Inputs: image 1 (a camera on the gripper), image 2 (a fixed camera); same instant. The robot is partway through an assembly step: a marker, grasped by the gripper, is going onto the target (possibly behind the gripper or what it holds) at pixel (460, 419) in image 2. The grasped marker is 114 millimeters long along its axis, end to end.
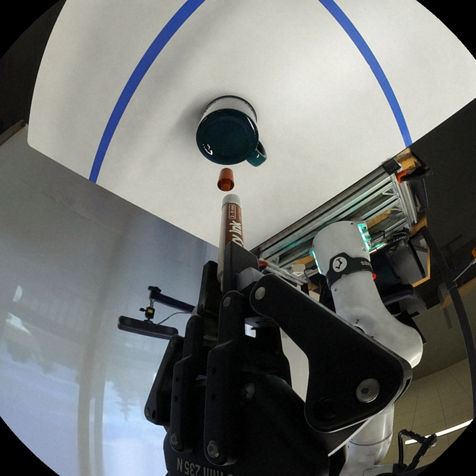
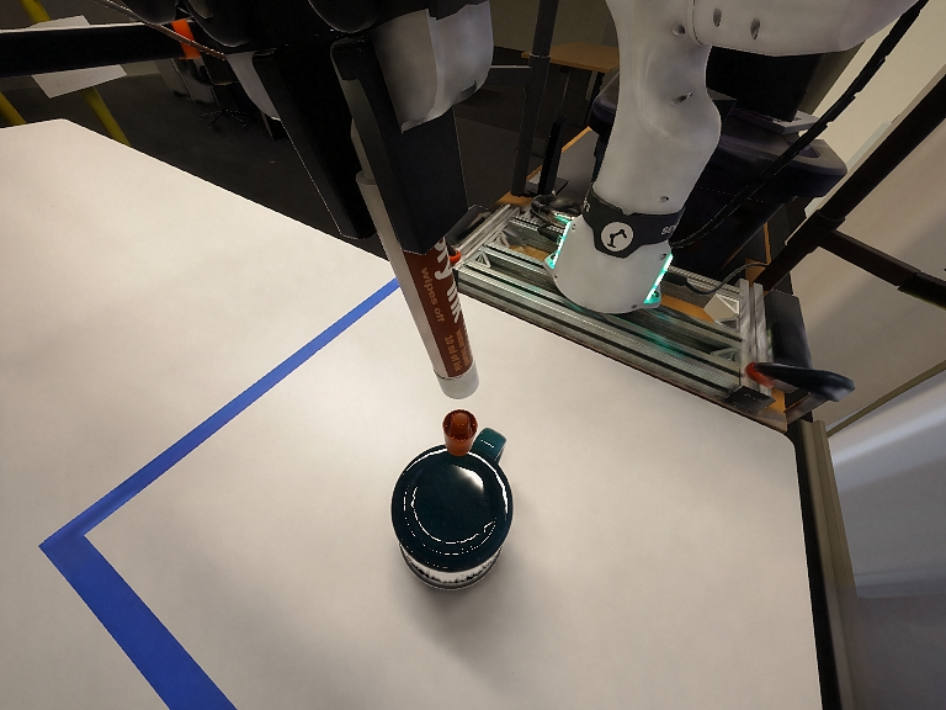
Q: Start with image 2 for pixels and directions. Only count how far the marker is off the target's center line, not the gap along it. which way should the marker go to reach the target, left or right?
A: right

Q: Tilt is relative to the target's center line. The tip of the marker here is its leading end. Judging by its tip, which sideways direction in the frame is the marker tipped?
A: Right

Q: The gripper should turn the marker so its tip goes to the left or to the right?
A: So the tip goes to the left.

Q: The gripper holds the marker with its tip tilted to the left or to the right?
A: The tip is tilted to the right.

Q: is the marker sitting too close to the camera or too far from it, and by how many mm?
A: too far from the camera, 7 mm

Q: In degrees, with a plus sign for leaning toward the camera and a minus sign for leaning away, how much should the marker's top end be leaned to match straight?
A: -2.1°

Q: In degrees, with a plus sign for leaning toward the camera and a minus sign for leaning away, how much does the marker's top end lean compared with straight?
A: +2.1°
